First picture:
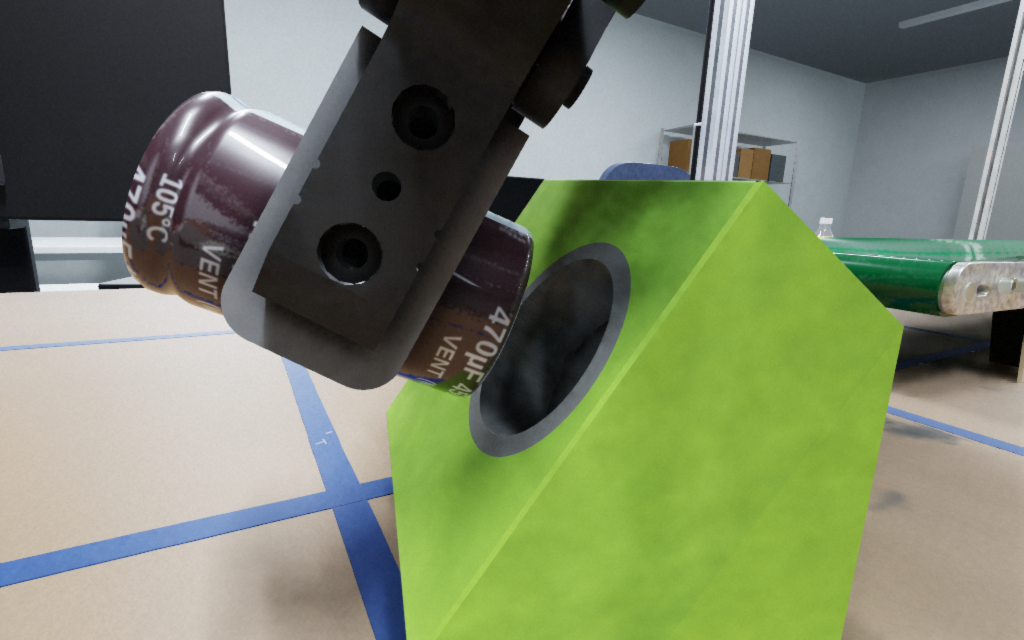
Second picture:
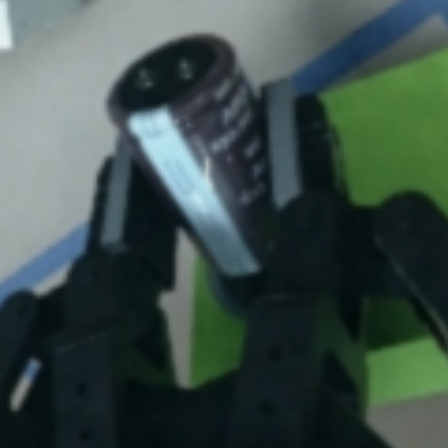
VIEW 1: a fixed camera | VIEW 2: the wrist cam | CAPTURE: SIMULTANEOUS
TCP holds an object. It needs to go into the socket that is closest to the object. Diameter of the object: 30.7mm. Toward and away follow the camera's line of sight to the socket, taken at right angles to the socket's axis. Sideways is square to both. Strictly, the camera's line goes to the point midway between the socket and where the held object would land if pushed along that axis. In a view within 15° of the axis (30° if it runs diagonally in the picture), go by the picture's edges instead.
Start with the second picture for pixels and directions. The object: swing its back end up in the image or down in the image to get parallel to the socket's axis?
down
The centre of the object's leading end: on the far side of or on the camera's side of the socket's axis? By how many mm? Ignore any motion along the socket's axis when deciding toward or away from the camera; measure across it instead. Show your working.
The second picture: leading end at (254, 229), socket at (273, 245)
The first picture: leading end at (496, 314), socket at (539, 342)
Let g be the gap along the axis, d the offset away from the second picture's camera, and s the offset downward in the second picture
s ≈ 0.3 mm
In the second picture it looks 6.5 mm out along the axis: 0.65 g + 0.76 d = 6.5
In the first picture it looks 8.8 mm out along the axis: 0.9 g - 0.25 d - 0.36 s = 8.8
Solving: g = 9.9 mm, d = 0.1 mm
Answer: 0.1 mm to the far side
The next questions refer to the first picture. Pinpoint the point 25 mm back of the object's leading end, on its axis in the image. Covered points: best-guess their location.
(354, 257)
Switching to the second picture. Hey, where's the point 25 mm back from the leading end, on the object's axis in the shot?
(214, 158)
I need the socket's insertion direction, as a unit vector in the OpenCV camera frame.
[0.50, 0.53, 0.68]
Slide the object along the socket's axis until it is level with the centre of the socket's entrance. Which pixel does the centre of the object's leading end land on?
(272, 246)
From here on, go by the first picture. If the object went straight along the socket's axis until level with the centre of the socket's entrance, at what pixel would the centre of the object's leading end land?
(540, 342)
